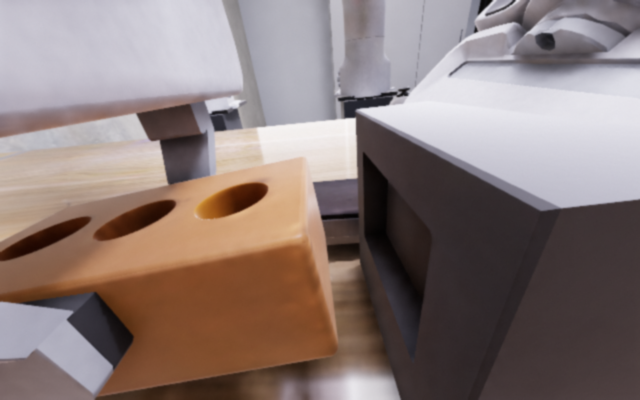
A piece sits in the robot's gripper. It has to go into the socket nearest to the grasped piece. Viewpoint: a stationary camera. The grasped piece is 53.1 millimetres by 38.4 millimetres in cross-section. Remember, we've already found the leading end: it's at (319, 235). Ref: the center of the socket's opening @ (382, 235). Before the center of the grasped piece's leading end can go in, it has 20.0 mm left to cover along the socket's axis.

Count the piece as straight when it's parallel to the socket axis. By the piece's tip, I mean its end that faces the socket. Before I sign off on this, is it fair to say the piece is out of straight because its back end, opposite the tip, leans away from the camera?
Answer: Yes
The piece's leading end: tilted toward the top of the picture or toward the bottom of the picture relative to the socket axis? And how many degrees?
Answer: Up, 4.5°
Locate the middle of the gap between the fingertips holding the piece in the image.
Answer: (169, 269)
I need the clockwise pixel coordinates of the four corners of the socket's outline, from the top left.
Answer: (362, 150), (433, 233), (413, 365), (364, 235)
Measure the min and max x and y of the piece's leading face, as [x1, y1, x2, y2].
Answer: [306, 154, 340, 355]
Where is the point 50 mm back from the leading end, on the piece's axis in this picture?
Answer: (171, 264)
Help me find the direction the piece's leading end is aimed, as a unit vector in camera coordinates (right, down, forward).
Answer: [0.98, -0.20, -0.05]
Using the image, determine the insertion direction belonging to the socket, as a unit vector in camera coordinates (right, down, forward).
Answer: [0.99, -0.11, 0.00]
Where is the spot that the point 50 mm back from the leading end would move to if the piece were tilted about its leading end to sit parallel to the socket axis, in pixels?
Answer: (165, 252)
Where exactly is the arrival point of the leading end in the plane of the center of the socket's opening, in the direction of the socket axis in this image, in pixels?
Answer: (382, 227)
